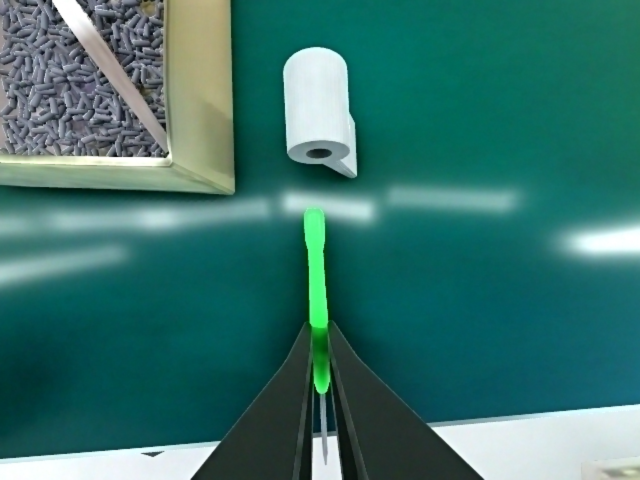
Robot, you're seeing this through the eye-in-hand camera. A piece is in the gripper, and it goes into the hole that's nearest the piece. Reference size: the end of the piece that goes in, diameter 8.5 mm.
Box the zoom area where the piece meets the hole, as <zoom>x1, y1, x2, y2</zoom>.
<zoom>240, 100, 430, 290</zoom>
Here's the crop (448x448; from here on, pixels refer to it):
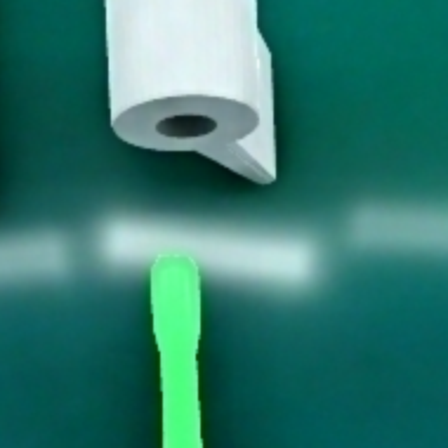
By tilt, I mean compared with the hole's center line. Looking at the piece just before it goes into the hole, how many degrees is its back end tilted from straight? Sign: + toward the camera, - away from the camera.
-8°
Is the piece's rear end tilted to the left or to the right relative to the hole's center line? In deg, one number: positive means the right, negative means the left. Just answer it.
0
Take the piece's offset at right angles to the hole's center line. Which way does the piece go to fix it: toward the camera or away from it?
Toward the camera, 13.9 mm.
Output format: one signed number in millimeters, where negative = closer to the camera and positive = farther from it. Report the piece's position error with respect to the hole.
13.9
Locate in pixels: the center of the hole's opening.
[186, 126]
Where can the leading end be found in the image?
[173, 255]
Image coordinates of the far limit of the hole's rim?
[186, 138]
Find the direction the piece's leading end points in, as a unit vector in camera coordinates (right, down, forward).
[-0.04, -0.99, -0.16]
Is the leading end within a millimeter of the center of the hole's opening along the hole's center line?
No
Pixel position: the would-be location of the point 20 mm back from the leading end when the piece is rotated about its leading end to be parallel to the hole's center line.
[178, 366]
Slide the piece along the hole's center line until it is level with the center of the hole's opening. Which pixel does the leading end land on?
[169, 156]
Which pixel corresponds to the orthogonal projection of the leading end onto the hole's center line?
[191, 243]
